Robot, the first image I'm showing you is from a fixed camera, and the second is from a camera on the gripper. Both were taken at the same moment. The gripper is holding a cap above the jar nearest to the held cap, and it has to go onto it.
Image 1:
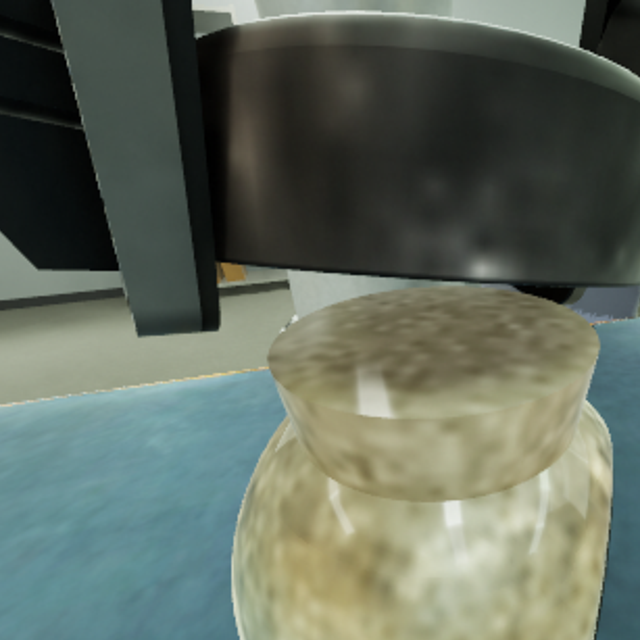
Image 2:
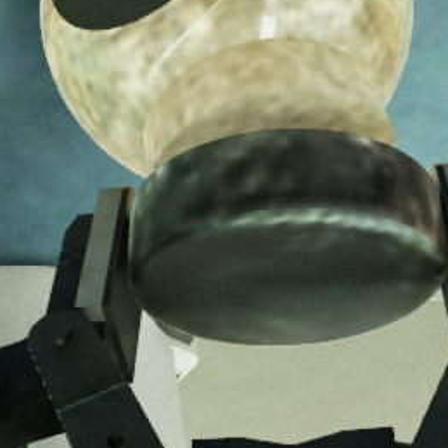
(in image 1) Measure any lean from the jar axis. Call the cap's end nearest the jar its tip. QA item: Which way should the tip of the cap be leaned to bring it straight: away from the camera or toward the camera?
The tip should be leaned 10° away from the camera.

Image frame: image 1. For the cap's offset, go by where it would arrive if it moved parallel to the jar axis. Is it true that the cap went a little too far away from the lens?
Yes

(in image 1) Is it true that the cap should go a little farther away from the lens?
No
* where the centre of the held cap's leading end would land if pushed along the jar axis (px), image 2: (274, 180)
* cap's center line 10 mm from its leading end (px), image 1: (426, 196)
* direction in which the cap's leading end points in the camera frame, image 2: [-0.06, -0.85, 0.53]
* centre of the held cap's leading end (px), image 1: (423, 266)
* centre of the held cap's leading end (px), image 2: (285, 217)

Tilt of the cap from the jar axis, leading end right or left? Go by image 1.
left

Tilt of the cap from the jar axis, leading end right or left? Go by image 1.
left
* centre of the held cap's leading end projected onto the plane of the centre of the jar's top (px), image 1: (426, 324)
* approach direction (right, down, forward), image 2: [-0.24, -0.78, 0.58]
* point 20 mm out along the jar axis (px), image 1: (426, 196)
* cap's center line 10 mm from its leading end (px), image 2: (287, 260)
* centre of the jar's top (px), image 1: (433, 328)
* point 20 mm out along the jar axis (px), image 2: (297, 251)
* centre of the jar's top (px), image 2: (275, 174)

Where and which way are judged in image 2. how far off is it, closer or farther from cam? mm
farther, 2 mm

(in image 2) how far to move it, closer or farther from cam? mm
closer, 2 mm
